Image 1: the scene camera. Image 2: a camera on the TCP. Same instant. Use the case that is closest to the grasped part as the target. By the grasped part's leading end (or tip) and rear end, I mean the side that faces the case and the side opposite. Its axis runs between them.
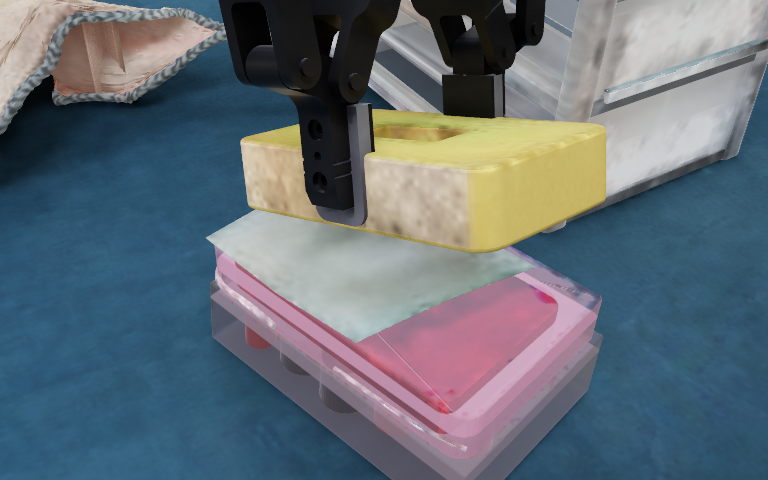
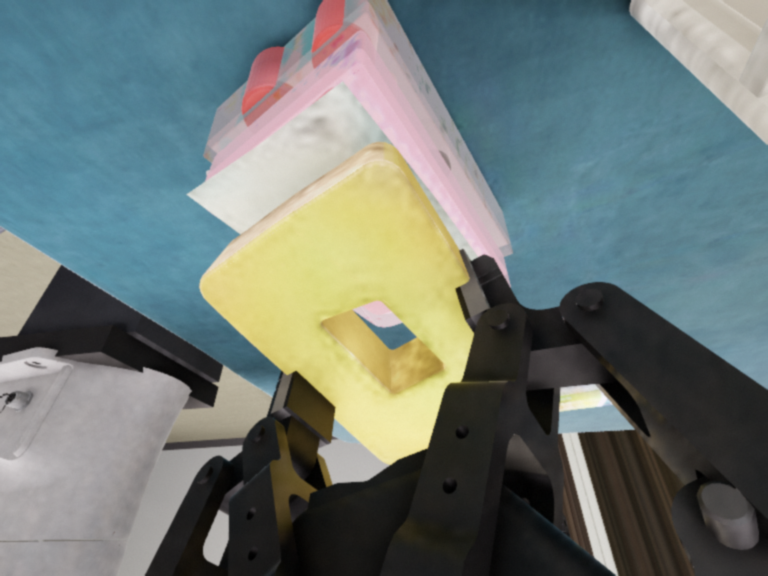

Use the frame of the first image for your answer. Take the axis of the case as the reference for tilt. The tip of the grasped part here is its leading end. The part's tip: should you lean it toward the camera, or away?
away
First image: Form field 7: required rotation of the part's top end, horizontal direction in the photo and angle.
Right, 7°
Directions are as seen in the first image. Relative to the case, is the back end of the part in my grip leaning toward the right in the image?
No
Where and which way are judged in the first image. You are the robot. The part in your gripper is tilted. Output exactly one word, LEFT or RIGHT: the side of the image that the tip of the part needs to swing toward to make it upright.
LEFT
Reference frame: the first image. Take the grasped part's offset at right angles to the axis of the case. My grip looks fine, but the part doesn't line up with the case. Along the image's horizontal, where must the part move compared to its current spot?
To the left of it.
